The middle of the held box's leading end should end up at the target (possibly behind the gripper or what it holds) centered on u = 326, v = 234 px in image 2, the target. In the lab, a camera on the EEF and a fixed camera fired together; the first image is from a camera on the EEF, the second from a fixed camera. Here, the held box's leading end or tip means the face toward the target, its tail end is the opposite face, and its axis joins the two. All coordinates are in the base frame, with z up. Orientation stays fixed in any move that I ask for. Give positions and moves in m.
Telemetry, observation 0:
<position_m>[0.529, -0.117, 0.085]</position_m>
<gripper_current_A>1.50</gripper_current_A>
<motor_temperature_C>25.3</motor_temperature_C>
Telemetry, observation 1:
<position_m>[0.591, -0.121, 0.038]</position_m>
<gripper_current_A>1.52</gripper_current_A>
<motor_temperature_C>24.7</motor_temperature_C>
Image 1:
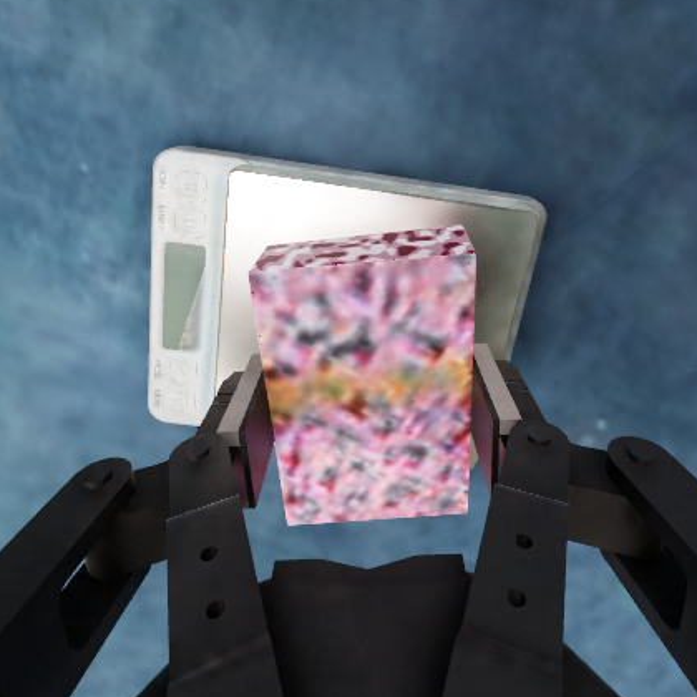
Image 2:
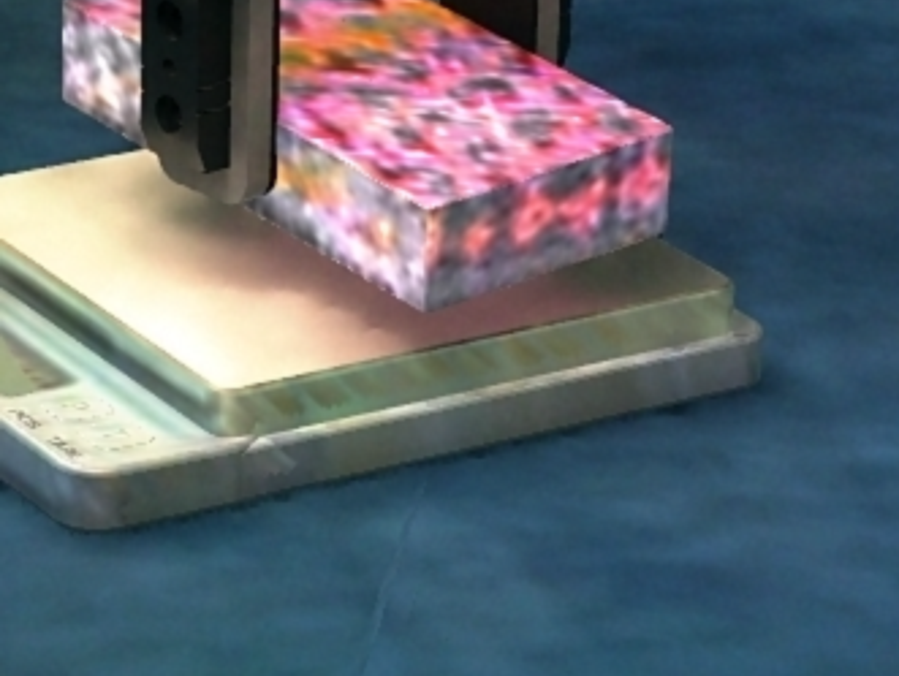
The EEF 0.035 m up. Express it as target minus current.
[0.000, 0.000, 0.035]
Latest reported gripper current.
1.52 A
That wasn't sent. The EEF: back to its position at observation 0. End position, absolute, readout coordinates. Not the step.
[0.529, -0.117, 0.085]
